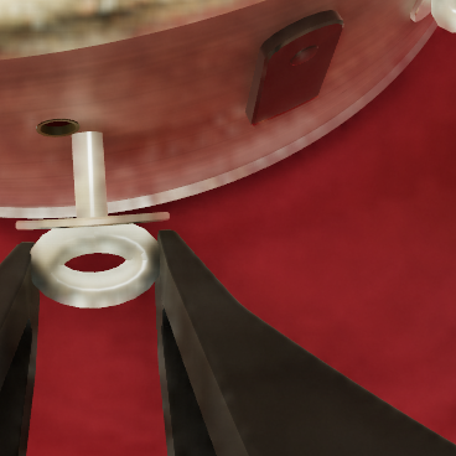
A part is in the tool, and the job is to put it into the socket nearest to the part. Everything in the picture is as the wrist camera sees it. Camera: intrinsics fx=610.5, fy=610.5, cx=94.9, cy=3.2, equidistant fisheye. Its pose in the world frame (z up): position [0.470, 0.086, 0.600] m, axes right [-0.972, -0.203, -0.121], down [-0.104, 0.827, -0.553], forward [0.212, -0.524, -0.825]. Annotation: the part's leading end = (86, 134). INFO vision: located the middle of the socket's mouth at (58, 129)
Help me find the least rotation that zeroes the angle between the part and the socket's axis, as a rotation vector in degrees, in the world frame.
[13, 4, 3]

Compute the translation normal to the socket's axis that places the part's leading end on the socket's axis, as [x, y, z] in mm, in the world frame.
[4.8, 1.5, 1.2]

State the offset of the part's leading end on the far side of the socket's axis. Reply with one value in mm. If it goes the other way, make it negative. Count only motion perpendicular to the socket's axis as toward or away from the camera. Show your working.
Leading end at (86, 134), socket at (58, 129)
Gap along the axis ≈ 1.1 mm
Pushed straight in, it lands at (86, 128)
Its miss has a component of 1.2 px away from the camera
Scale that way ≈ 2.1 px/mm
Offset = 1.2 / 2.1 = 0.6 mm
Answer: +0.6

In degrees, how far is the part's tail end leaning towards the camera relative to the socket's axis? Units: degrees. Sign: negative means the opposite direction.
-14

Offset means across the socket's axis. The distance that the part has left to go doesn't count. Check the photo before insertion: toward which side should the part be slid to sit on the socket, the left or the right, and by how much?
The left, 5.1 mm

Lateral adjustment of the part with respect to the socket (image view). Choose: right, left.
Left
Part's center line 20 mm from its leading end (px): (94, 244)
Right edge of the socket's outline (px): (75, 127)
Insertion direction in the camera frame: [-0.09, -0.82, 0.56]
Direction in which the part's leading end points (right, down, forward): [-0.06, -0.94, 0.34]
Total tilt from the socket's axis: 14°
